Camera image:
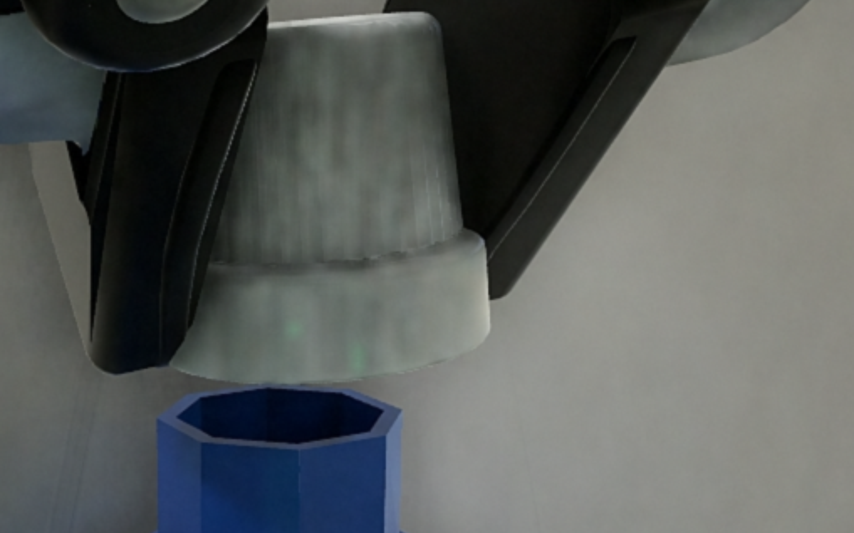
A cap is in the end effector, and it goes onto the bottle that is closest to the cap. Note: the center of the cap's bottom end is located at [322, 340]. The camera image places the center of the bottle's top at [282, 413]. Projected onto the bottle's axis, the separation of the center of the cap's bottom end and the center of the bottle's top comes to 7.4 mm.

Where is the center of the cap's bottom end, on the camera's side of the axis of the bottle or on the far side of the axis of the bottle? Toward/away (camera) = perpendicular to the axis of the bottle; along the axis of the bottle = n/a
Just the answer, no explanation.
Camera's side
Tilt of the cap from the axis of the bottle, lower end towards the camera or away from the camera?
Away
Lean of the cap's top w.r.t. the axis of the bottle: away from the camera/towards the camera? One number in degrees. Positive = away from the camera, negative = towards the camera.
-3
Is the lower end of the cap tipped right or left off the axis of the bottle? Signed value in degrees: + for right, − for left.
5
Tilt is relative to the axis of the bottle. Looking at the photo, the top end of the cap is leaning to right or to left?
left
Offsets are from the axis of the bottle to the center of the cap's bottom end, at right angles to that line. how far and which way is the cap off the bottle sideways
3 mm right
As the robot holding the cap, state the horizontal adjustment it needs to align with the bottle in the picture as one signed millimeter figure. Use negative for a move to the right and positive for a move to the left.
+3 mm
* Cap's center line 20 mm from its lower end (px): [300, 74]
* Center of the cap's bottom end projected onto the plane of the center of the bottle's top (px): [321, 434]
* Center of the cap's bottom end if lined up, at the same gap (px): [283, 324]
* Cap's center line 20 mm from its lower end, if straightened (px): [326, 72]
